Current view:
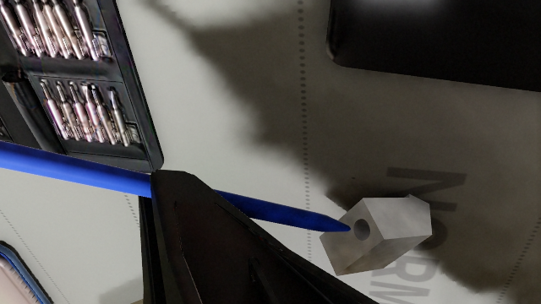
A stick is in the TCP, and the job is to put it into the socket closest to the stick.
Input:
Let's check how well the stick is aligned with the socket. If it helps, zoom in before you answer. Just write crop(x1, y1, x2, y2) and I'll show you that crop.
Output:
crop(250, 154, 400, 304)
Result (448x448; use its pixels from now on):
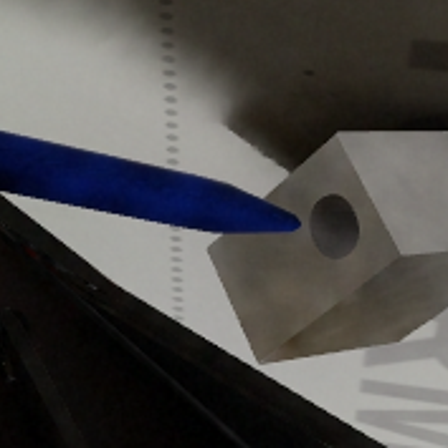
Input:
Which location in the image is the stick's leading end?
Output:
(298,224)
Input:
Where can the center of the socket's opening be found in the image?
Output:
(333,226)
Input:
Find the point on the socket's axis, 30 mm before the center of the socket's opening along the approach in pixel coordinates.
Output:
(155,240)
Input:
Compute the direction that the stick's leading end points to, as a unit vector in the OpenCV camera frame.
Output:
[0.84, 0.25, 0.48]
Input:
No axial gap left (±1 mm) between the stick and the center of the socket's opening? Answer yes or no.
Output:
no
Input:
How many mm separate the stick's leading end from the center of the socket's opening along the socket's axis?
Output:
8 mm
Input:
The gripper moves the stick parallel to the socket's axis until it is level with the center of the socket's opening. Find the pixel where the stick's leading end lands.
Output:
(343,221)
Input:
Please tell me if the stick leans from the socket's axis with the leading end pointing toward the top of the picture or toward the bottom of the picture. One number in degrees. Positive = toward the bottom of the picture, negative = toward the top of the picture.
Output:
12.0
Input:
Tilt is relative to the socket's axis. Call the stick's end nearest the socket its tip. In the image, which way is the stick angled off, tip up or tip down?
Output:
Tip down
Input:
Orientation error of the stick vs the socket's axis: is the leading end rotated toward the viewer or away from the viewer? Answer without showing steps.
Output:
toward
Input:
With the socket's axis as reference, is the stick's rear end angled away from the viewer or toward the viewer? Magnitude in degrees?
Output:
4.4 degrees away
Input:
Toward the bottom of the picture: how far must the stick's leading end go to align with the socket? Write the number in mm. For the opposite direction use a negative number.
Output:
1
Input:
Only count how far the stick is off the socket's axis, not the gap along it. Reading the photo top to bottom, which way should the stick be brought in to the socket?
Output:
Toward the bottom
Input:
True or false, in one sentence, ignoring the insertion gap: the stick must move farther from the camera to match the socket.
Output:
True, it must move farther from the camera.
